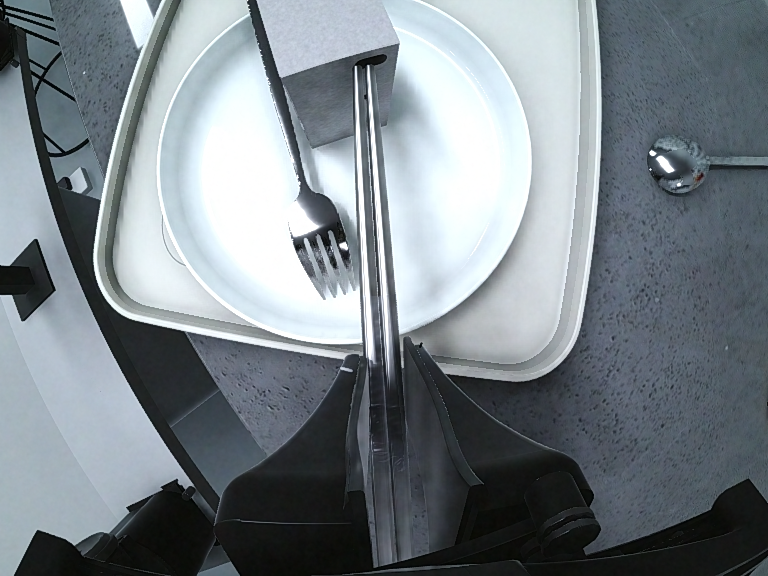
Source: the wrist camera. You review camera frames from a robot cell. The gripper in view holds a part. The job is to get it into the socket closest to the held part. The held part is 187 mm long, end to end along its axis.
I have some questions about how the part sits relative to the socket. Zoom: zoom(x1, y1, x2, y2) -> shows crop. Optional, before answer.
zoom(320, 30, 450, 160)
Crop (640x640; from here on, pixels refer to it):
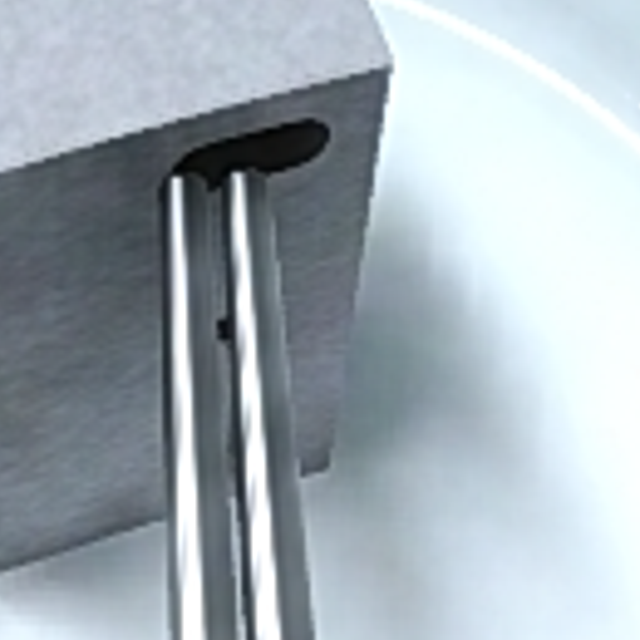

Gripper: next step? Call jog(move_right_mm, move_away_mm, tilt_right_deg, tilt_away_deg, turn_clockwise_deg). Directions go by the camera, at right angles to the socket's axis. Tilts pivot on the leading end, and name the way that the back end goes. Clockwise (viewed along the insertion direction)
jog(2.8, 2.1, 15, 2, 0)

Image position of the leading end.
[214, 177]

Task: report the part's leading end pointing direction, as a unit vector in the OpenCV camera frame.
[-0.06, -1.00, -0.06]

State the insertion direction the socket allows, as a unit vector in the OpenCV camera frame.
[-0.32, -0.94, -0.06]

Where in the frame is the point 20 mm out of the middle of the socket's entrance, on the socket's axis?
[347, 406]

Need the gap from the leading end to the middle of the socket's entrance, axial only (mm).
1.7

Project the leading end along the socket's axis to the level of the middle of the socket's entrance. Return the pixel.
[206, 157]

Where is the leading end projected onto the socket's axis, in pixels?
[258, 176]
